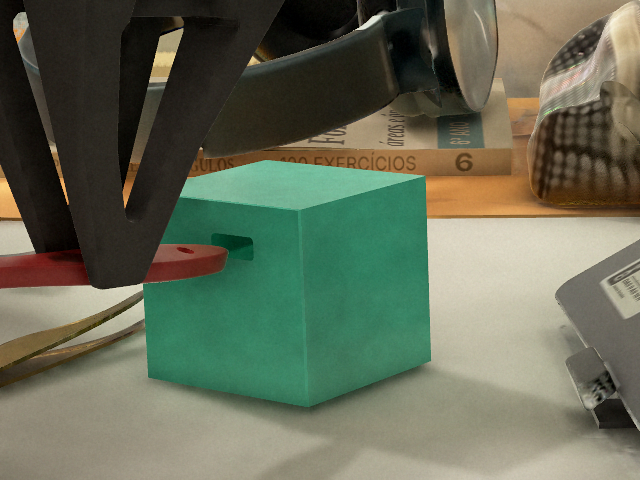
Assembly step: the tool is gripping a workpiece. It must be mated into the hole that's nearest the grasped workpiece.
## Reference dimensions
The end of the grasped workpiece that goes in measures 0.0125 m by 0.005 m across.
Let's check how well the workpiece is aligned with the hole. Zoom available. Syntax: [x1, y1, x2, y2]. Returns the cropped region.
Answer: [120, 170, 290, 340]
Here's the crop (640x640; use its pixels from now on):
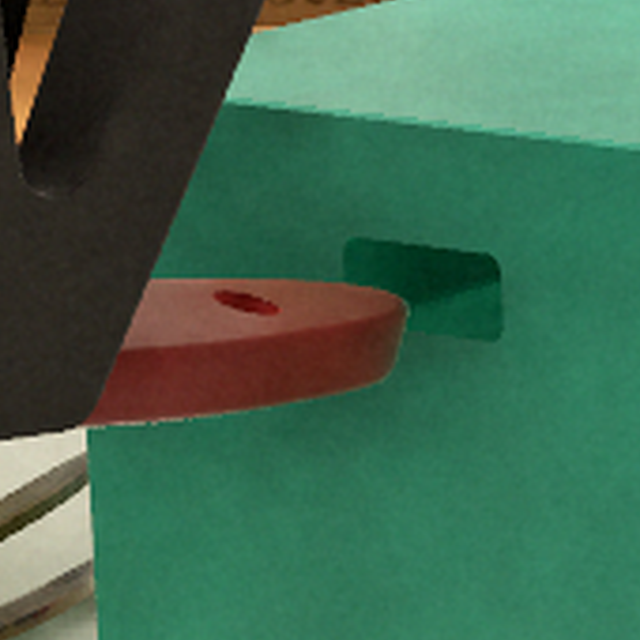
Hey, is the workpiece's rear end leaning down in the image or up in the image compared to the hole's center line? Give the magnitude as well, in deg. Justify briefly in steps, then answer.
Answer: Leading end at [391, 330]
20 mm back along its center line: [177, 346]
If it were straight, that would be at [175, 392]
The difference has a component of 44.3 px up in the image
At about 16.48 px/mm, that's 44.3 / 16.48 = 2.7 mm
Its rear end leans asin(2.7 / 20) = 8° that way, so its leading end points down in the image
Final answer: up, 8°
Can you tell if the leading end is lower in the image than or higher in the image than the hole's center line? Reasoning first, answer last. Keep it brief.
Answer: Leading end at [391, 330], hole at [422, 289]
Gap along the axis ≈ 2.6 mm
Pushed straight in, it lands at [418, 323]
Its miss has a component of 31.7 px down in the image
Scale that way ≈ 15.95 px/mm
Offset = 31.7 / 15.95 = 2.0 mm
Final answer: lower
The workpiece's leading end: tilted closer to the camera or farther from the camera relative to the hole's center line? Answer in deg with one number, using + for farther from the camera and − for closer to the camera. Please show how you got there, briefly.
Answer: If it were straight, the workpiece would be seen about 43° from end-on
It's seen about 41° from end-on
Its rear end leans 43 - 41 = 2° closer to the camera, so its leading end points farther from the camera
Final answer: 2
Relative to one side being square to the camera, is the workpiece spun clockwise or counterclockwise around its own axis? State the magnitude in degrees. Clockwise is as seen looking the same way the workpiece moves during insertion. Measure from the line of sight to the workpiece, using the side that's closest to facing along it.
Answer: clockwise, 23°
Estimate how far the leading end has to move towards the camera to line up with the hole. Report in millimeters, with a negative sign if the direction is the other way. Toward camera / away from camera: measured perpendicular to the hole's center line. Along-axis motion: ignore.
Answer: 1.1
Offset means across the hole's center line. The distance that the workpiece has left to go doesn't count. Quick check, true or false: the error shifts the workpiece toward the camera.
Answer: False
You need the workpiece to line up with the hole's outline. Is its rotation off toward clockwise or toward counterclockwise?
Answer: It's off toward clockwise.
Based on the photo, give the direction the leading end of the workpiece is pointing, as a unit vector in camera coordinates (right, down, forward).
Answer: [0.62, -0.04, 0.78]
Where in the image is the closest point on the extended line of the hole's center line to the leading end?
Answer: [395, 296]
